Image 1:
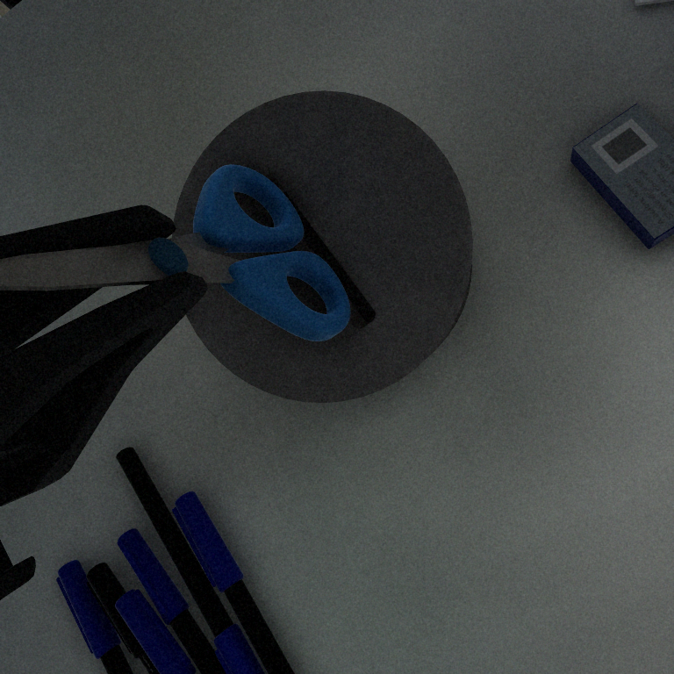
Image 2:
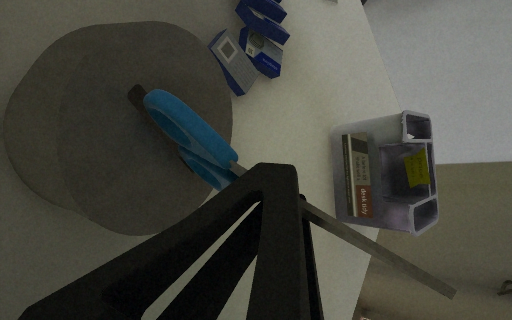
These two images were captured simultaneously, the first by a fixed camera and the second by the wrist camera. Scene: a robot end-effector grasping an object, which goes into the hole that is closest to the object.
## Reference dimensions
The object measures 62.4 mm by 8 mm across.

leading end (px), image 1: (311, 250)
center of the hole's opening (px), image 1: (314, 251)
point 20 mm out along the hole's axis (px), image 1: (299, 248)
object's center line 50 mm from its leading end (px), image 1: (224, 256)
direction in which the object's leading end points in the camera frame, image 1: [0.42, -0.18, 0.89]
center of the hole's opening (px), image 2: (169, 134)
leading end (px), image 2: (173, 135)
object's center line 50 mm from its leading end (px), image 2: (232, 168)
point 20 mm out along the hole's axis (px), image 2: (197, 140)
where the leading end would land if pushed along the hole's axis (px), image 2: (169, 134)
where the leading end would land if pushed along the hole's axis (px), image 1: (313, 250)
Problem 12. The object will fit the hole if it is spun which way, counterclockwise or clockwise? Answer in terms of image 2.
counterclockwise
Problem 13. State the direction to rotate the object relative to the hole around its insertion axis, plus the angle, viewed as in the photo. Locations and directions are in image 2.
counterclockwise, 4°
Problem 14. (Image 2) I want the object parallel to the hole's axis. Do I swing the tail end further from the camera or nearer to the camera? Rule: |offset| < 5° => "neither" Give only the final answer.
further
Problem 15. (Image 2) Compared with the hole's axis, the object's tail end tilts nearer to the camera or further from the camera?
nearer
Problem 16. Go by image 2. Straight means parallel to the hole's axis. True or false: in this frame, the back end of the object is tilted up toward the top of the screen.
False
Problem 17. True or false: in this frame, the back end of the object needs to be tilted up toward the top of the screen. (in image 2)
True
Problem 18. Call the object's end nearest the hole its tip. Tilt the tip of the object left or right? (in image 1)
Left
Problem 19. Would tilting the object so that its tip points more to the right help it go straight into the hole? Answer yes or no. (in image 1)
no
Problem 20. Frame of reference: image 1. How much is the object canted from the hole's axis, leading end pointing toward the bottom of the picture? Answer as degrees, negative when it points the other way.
-5
